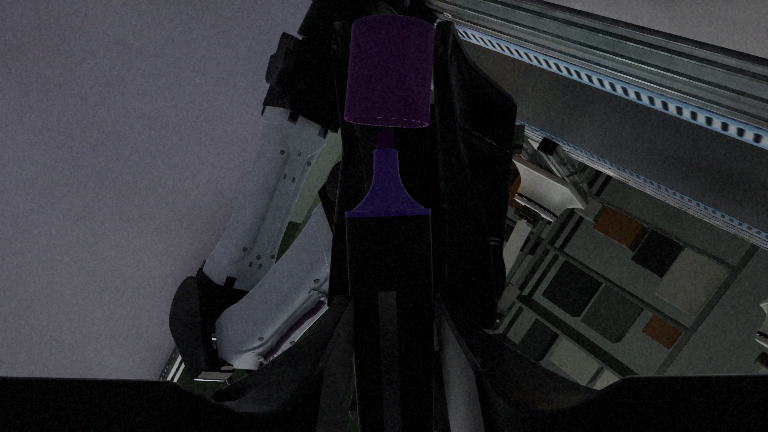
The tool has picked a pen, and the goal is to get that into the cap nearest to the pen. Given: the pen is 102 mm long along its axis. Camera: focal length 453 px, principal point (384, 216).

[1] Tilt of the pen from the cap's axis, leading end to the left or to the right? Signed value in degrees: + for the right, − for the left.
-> -7
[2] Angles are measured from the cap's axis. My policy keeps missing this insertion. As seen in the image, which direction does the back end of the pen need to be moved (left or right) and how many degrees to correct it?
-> Left, 7 degrees
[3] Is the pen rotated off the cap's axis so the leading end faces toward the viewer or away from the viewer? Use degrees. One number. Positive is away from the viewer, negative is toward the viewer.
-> +1
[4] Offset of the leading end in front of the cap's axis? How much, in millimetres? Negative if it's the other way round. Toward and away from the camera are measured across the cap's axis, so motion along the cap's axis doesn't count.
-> -1.9
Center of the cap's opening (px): (386, 122)
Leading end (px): (385, 129)
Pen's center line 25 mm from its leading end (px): (388, 207)
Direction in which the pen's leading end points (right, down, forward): [-0.04, -1.00, -0.02]
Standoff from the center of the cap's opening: 2.1 mm
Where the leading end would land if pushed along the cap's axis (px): (385, 123)
